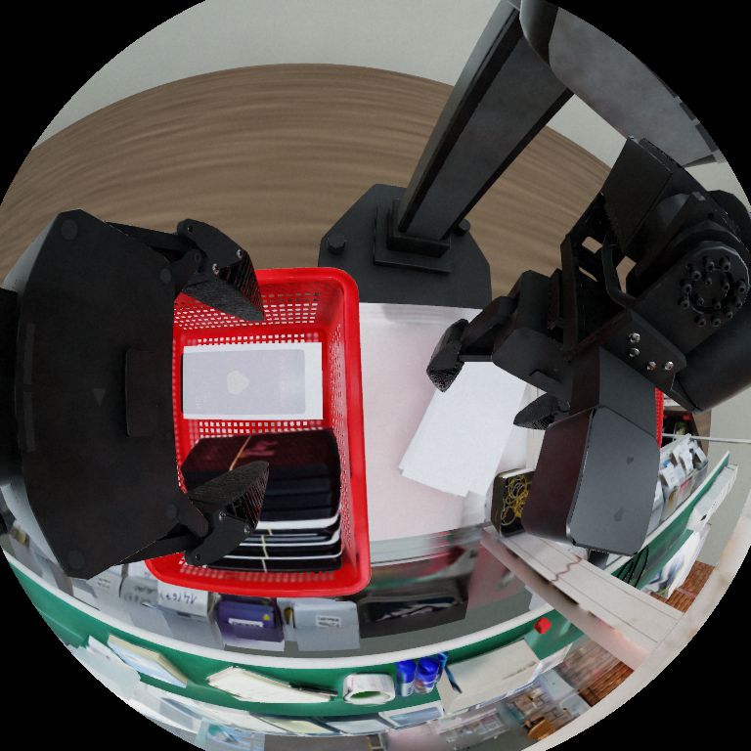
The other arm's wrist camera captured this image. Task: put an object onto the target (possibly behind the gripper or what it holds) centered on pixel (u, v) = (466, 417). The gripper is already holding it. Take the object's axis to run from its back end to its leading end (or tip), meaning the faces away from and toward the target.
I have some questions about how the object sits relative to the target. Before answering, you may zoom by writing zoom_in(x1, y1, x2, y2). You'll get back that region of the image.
zoom_in(280, 160, 640, 520)
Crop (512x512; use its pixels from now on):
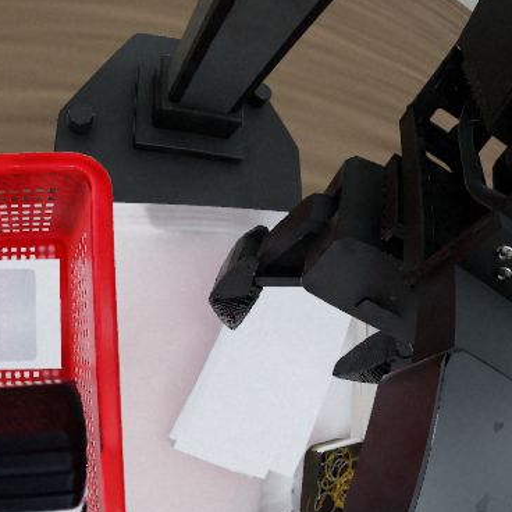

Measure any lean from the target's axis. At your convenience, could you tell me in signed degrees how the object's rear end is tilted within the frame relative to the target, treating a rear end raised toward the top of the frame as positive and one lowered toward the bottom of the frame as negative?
+8°

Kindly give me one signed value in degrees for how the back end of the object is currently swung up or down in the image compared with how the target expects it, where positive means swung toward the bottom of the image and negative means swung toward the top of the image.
-8°

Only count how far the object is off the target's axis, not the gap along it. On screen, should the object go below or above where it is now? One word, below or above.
below

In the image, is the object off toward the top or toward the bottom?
Top

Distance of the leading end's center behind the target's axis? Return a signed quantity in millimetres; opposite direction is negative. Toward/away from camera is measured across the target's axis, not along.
0.5

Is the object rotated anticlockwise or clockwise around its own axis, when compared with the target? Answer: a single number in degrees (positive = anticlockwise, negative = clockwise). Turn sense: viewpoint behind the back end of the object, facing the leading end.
-1

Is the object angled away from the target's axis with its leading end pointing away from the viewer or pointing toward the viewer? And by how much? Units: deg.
Away, 12 degrees

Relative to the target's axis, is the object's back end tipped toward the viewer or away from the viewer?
Toward

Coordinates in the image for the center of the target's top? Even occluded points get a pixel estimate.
(265, 366)

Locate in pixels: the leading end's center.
(285, 348)

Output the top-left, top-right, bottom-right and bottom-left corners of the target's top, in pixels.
(259, 245), (338, 292), (264, 479), (173, 448)

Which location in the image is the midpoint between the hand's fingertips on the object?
(278, 354)

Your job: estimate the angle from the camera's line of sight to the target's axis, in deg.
29 degrees

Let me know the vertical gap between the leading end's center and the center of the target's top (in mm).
26.8 mm

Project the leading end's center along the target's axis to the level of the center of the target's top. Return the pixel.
(268, 347)
